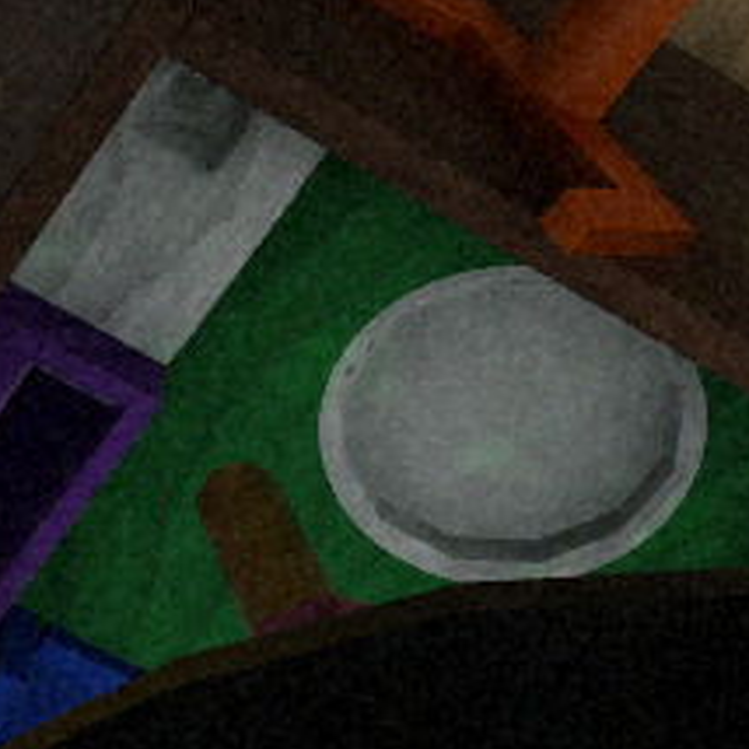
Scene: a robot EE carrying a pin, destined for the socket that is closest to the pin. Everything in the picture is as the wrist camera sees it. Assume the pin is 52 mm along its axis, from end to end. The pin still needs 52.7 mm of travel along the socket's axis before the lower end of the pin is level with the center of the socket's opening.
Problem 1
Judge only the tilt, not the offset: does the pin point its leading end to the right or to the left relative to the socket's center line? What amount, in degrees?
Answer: Left, 12°
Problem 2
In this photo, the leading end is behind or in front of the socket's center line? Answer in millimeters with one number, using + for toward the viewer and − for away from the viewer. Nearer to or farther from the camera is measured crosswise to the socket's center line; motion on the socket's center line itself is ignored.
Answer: -2
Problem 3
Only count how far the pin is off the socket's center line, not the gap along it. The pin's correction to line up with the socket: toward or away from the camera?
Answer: Toward
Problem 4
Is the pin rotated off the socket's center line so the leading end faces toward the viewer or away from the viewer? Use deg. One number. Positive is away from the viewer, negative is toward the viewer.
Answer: 12
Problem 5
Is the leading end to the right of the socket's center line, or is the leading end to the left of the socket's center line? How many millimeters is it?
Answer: Right, 5 mm
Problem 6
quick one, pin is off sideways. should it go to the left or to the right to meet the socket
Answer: to the left
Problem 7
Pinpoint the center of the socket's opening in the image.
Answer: (193, 120)
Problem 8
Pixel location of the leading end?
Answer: (230, 483)
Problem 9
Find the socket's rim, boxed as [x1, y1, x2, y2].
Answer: [130, 63, 256, 175]
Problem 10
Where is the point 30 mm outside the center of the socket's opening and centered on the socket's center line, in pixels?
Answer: (175, 291)
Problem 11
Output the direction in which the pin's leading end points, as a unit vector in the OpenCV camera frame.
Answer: [-0.19, -0.34, 0.92]
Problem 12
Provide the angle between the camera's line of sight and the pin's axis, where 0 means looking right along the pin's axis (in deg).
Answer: 27°
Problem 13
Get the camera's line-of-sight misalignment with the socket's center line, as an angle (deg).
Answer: 27°
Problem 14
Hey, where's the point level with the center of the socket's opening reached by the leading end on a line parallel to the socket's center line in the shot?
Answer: (250, 147)
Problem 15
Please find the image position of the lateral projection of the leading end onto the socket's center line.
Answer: (159, 451)
